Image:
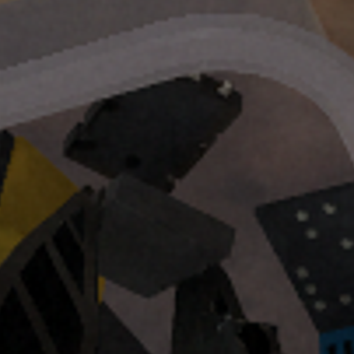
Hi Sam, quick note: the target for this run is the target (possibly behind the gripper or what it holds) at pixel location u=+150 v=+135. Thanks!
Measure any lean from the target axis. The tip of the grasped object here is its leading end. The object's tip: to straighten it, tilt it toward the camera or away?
Away, by 18°.
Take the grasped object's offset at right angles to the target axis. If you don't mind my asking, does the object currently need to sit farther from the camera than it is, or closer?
closer
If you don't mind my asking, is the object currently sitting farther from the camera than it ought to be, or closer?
farther
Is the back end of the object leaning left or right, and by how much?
Left, 9°
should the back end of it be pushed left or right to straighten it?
right
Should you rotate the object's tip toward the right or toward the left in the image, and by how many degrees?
Toward the left, 9°
